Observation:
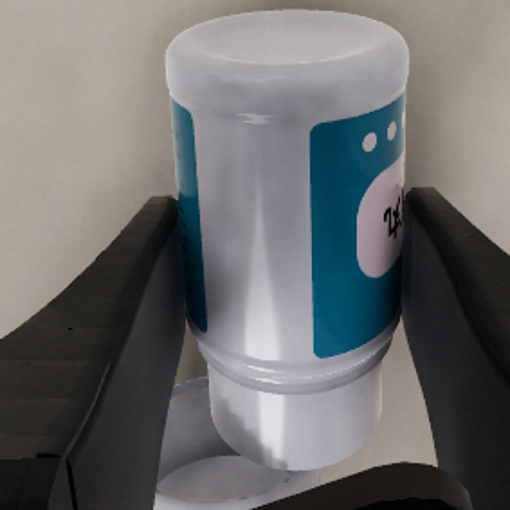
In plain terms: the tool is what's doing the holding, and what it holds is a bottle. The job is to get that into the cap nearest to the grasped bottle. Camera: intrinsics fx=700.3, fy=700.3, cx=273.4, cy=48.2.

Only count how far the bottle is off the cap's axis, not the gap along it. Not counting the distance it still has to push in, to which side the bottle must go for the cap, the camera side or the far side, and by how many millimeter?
To the camera side, 2.0 mm.
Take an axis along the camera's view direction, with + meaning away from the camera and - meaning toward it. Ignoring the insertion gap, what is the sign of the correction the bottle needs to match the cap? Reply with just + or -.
-
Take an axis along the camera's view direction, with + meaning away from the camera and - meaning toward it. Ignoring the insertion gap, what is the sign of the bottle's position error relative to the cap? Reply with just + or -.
+
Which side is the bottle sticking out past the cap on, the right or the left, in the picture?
right
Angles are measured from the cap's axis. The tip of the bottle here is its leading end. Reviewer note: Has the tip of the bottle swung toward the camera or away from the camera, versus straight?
The tip has swung 10° away from the camera.
